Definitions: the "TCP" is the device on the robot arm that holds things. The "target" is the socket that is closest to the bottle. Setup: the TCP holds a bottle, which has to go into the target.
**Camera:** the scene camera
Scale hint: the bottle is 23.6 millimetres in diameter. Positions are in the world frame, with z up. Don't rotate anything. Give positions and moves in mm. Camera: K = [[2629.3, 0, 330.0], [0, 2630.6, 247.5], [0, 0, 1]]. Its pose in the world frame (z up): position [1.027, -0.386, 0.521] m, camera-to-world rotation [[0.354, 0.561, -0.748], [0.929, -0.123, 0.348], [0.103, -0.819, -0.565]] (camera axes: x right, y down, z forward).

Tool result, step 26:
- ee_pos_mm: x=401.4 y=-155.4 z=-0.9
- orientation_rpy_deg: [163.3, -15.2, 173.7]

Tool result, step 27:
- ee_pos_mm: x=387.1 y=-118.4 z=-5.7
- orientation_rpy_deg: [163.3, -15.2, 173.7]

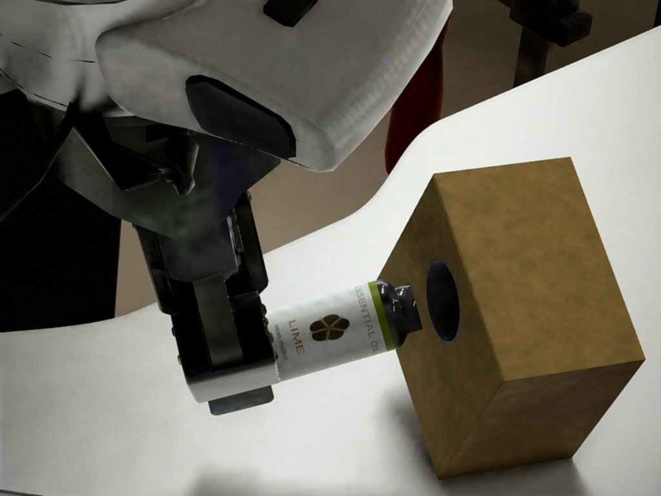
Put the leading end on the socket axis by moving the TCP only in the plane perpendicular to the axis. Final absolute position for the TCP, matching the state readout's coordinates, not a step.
x=387.3 y=-118.4 z=-5.1
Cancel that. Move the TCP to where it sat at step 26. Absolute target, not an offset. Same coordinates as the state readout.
x=401.4 y=-155.4 z=-0.9
